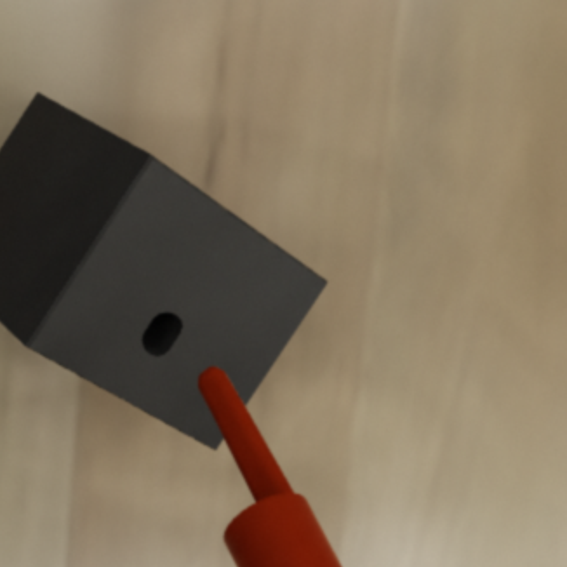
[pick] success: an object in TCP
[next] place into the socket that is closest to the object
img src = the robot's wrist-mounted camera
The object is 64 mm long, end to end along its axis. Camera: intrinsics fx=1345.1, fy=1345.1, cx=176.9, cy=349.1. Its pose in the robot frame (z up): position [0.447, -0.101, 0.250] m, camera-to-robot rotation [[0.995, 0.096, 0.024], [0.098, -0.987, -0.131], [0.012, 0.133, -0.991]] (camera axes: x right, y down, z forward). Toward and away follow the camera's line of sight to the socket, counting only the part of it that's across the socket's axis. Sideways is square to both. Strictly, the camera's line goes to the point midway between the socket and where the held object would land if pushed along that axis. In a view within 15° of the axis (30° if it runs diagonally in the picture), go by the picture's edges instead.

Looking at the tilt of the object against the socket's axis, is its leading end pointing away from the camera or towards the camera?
towards

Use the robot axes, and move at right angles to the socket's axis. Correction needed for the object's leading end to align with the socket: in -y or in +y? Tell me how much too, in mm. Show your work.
Move down in the image ≈ -0.3 mm, along [-0.53, -0.84, 0.10]
Move away from the camera ≈ 7.6 mm, along [0.69, -0.50, -0.53]
y: -0.3 × -0.84 + 7.6 × -0.5 = -3.5 mm
=> 3.5 mm -y

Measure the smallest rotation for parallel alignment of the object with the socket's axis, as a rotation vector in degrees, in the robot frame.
[-22, -2, 12]

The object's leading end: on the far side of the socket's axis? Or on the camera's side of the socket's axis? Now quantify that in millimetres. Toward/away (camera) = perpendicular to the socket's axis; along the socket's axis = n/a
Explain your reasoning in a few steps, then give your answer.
Leading end at [207, 372], socket at [161, 333]
Gap along the axis ≈ 22.0 mm
Pushed straight in, it lands at [122, 306]
Its miss has a component of 47.5 px towards the camera
Scale that way ≈ 6.27 px/mm
Offset = 47.5 / 6.27 = 7.6 mm
=> 7.6 mm to the camera's side

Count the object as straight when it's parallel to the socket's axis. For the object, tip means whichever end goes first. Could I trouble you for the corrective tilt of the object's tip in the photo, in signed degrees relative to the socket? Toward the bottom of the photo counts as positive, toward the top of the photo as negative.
+20°

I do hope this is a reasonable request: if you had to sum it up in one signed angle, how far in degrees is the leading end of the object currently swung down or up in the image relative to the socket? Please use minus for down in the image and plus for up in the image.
+20°

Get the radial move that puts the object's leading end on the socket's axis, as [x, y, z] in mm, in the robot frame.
[5.4, -3.5, -4.0]

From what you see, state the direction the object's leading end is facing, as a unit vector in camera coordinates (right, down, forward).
[-0.38, -0.72, 0.58]

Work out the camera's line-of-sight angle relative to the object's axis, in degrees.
56

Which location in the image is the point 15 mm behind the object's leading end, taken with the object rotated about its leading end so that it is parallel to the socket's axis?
[277, 426]

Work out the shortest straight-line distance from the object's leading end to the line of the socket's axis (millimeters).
7.6
